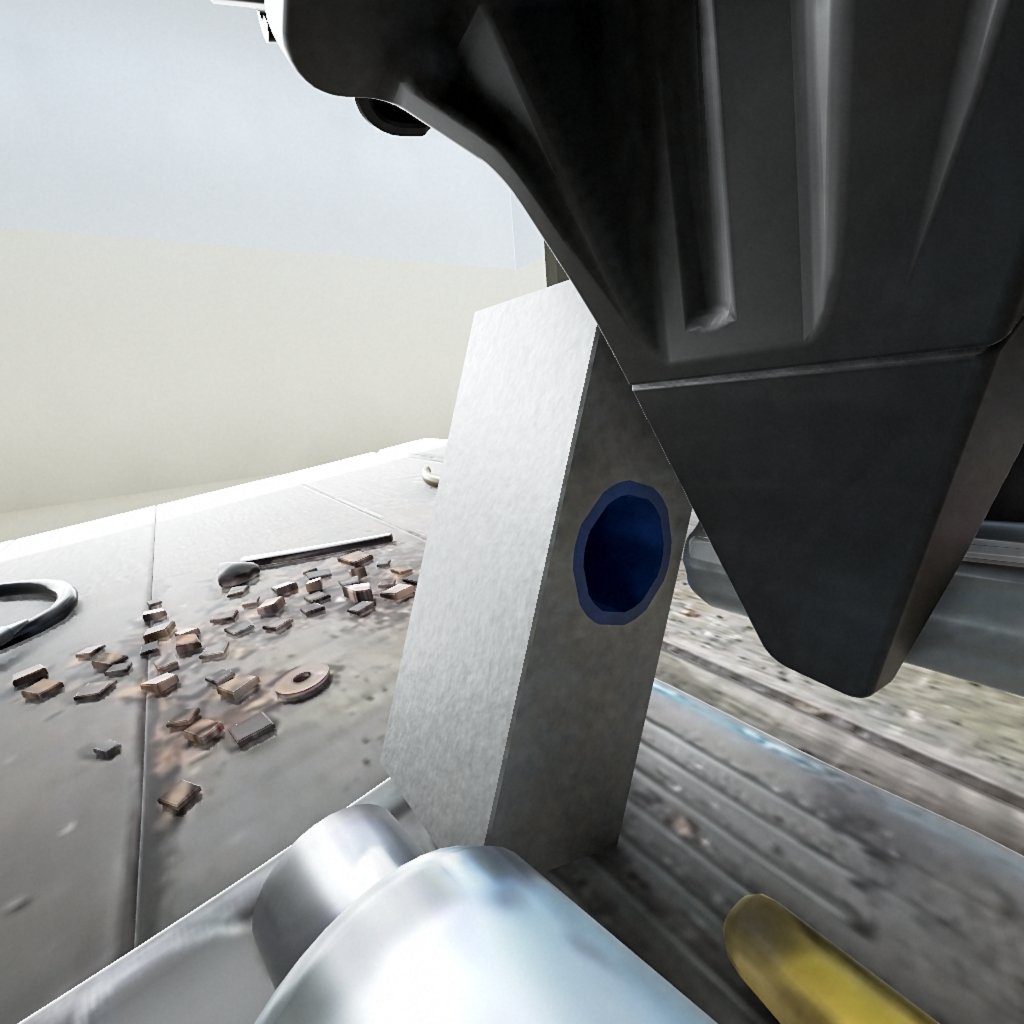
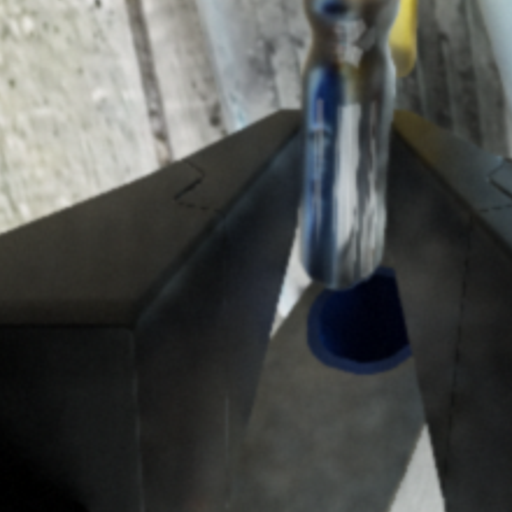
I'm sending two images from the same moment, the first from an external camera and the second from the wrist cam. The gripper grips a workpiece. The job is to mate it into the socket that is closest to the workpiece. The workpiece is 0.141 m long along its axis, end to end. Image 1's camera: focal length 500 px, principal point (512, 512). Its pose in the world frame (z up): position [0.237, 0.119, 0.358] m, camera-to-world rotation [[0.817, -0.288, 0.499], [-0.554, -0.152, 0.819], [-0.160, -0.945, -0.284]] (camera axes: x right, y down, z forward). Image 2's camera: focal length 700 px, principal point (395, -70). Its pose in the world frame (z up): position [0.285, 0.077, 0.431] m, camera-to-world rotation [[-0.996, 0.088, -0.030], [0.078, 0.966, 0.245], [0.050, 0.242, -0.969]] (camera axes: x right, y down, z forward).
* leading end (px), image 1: (708, 552)
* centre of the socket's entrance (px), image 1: (626, 554)
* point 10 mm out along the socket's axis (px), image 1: (677, 568)
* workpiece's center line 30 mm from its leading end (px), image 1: (948, 601)
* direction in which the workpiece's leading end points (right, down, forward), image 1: [-0.41, -0.08, 0.91]
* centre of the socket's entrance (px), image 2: (371, 315)
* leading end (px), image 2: (338, 266)
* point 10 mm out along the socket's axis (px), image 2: (364, 269)
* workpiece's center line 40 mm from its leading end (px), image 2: (349, 68)
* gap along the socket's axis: 12.5 mm
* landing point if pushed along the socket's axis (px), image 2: (348, 325)
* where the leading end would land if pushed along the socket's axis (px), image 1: (642, 537)

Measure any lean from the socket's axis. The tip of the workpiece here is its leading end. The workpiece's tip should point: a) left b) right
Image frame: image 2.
b

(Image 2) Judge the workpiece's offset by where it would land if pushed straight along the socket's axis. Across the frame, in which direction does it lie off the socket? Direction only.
left

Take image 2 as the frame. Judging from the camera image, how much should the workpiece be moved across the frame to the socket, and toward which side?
4.4 mm toward the right

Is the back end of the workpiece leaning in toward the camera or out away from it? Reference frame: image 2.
toward

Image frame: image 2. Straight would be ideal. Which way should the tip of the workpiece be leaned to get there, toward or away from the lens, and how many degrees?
Toward the lens, 8°

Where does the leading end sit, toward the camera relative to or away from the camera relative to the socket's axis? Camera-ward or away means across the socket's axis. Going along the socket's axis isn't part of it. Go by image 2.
toward

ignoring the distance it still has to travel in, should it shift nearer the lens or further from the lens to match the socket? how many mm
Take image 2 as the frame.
further from the lens, 1.1 mm
